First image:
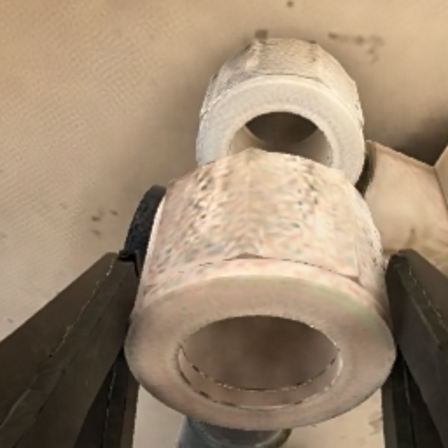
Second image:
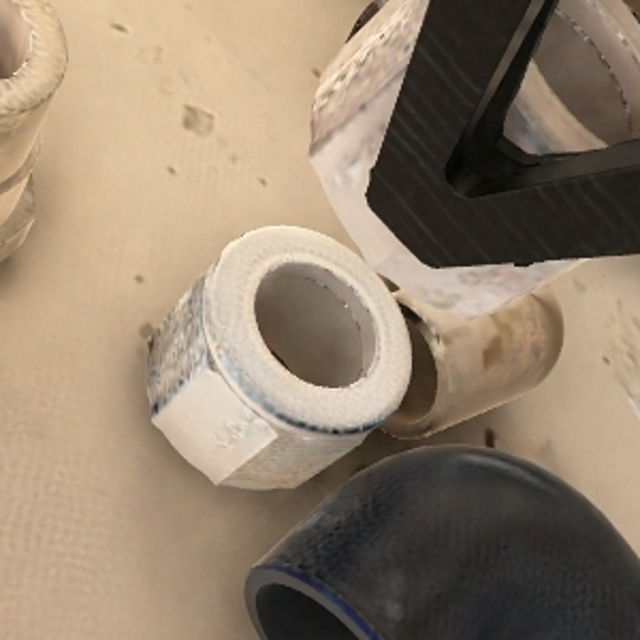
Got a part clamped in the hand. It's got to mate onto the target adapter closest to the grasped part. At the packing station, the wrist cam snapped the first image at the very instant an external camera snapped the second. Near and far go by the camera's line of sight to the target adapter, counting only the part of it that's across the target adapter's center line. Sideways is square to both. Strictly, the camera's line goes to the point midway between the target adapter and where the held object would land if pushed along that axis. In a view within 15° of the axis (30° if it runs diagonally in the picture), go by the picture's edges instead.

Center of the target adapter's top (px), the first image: (279, 157)
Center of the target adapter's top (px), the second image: (317, 323)
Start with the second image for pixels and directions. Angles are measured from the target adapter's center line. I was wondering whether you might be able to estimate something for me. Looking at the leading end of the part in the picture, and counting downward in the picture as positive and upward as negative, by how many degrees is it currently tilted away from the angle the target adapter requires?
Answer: -6°
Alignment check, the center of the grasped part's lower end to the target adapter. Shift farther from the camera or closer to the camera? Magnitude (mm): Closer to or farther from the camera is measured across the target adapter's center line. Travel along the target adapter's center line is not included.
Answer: Farther, 2.2 mm
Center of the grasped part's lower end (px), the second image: (426, 185)
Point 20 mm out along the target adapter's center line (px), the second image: (387, 259)
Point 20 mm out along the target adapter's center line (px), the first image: (277, 207)
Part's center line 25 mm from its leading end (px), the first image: (259, 356)
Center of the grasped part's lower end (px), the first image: (263, 240)
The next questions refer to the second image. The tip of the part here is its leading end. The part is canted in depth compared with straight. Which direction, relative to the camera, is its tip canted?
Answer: Toward the camera
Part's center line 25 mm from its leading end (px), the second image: (577, 71)
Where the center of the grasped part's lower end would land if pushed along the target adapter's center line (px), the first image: (270, 141)
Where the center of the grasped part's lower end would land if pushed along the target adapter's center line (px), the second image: (294, 313)
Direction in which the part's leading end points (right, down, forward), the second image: [-0.60, 0.38, 0.70]
